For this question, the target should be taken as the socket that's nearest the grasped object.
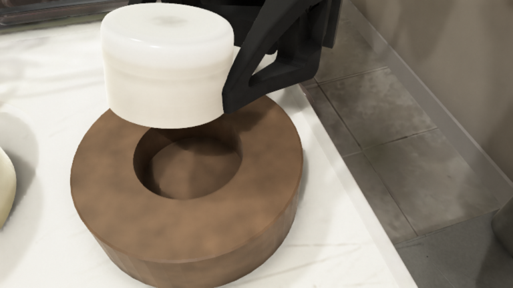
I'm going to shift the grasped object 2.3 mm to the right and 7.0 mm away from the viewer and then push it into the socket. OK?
Not yet. That move goes the wrong way. Tilt the grasped object's top 11° to the left and 14° toward the viewer, pivoting on its lower end. Shift the grasped object 2.3 mm to the right and 7.0 mm toward the viewer. Then slide it straight in.
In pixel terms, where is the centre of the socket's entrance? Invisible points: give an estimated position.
(188, 152)
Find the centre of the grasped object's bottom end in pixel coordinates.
(170, 96)
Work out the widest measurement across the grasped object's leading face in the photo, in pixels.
122 px
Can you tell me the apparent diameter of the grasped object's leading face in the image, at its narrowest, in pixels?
58 px
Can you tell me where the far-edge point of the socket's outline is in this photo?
(179, 114)
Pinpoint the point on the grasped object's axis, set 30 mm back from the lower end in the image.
(169, 31)
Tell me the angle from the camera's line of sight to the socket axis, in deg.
39°
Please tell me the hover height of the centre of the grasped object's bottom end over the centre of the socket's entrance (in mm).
33.3 mm
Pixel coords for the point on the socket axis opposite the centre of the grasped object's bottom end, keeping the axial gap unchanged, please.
(177, 105)
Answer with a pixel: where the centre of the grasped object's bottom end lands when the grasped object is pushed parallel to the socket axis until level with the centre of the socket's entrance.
(181, 143)
